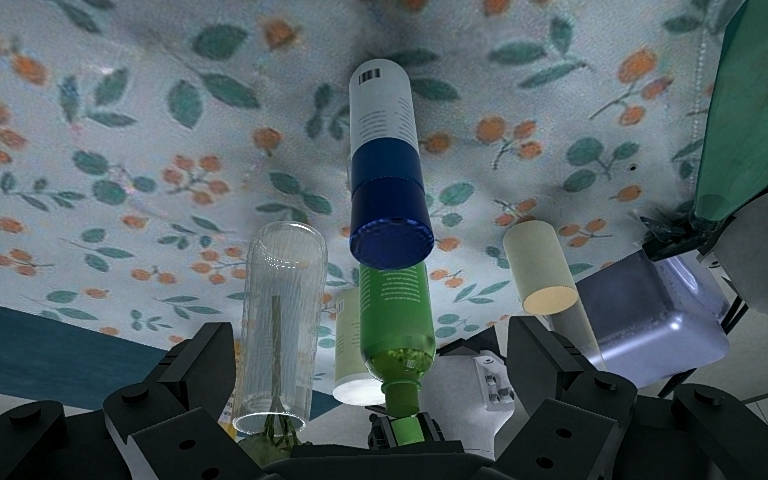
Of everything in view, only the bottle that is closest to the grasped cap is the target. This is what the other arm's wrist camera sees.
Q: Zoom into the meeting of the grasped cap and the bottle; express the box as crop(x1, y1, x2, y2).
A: crop(360, 380, 460, 480)
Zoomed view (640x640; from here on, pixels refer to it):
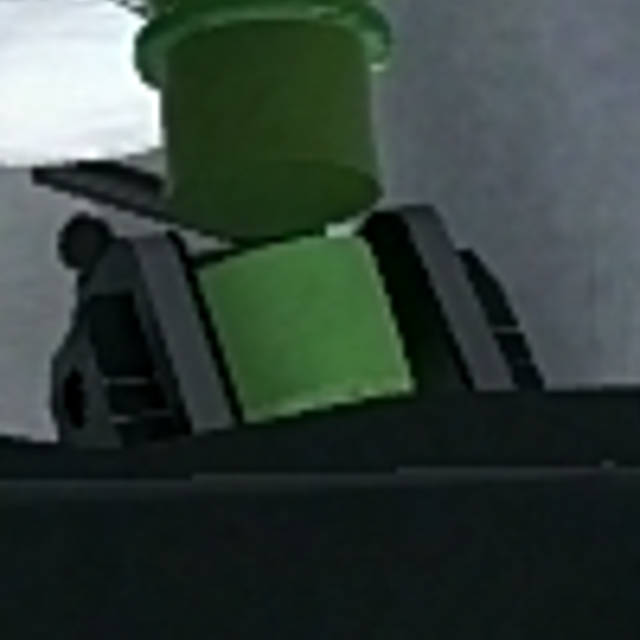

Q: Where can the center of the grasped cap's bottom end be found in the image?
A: [253, 285]

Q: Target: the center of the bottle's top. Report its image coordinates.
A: [273, 199]

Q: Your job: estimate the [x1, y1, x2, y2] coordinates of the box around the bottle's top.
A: [166, 159, 381, 237]

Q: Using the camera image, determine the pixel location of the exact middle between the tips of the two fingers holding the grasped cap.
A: [269, 308]

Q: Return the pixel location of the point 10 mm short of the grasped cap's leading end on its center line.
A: [279, 369]

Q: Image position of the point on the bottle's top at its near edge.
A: [271, 160]

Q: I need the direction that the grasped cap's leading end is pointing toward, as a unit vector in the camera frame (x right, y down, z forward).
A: [-0.28, -0.76, 0.58]

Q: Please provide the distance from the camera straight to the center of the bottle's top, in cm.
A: 38.4 cm

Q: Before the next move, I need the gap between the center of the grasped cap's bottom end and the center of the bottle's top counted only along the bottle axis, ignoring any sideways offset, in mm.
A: 8

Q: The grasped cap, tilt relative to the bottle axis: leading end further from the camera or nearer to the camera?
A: Nearer

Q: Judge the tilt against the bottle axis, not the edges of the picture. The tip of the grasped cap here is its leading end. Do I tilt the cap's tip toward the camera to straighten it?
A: No.

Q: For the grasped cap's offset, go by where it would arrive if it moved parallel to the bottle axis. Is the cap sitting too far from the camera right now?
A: Yes

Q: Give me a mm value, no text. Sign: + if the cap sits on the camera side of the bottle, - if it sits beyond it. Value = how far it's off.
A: -5
